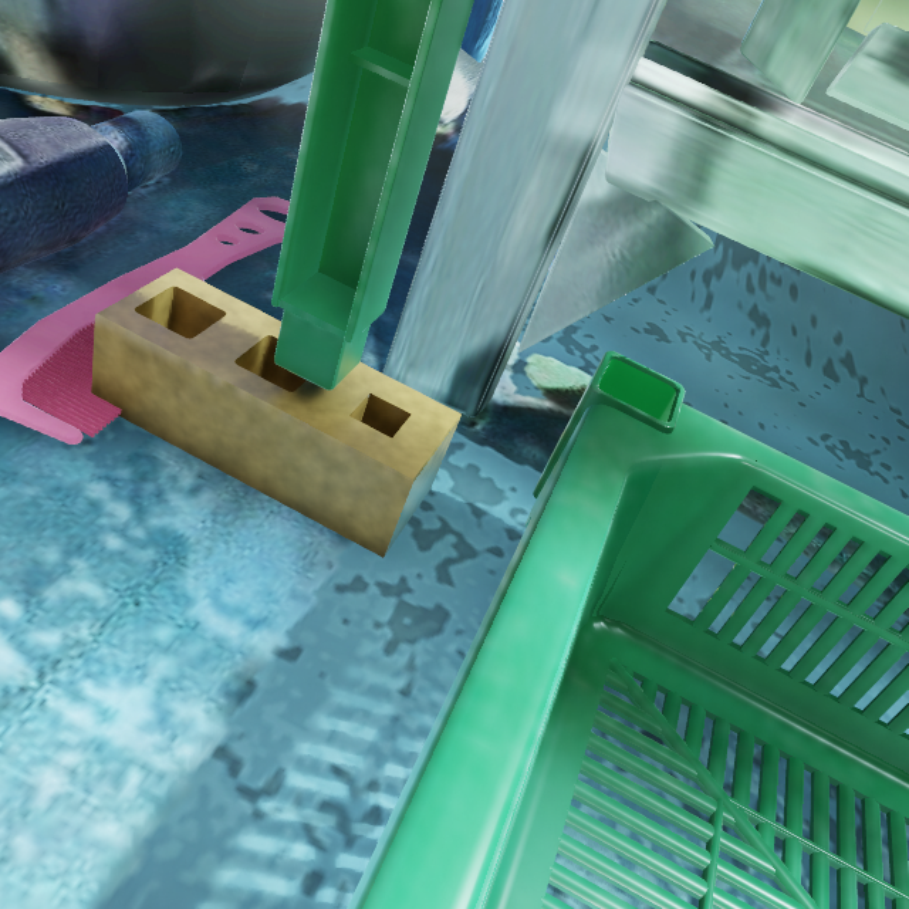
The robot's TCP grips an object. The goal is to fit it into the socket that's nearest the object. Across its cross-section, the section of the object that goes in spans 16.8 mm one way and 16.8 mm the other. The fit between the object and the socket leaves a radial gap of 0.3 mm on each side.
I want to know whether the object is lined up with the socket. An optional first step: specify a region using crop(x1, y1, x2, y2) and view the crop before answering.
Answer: crop(60, 200, 450, 590)
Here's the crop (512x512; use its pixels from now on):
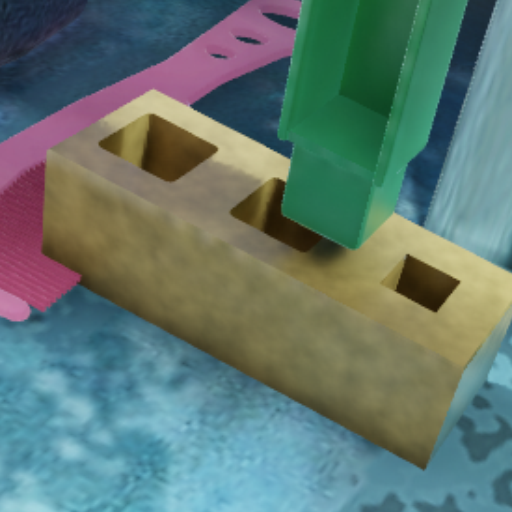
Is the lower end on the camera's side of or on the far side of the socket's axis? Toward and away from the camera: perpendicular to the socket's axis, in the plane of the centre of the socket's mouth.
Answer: camera's side
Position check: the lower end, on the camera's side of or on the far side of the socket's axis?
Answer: camera's side
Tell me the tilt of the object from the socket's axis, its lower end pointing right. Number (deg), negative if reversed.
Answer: 1
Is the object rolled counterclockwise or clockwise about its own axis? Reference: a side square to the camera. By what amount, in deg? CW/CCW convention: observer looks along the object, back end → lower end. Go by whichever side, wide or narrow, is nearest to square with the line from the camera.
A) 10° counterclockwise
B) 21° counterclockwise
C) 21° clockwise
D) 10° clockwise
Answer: C
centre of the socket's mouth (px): (288, 213)
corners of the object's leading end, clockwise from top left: (277, 216), (321, 178), (395, 215), (355, 255)
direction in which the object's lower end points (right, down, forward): [-0.29, 0.72, 0.63]
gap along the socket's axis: 0.006 m
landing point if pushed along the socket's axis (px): (331, 239)
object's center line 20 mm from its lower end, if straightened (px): (360, 128)
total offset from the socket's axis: 0.010 m
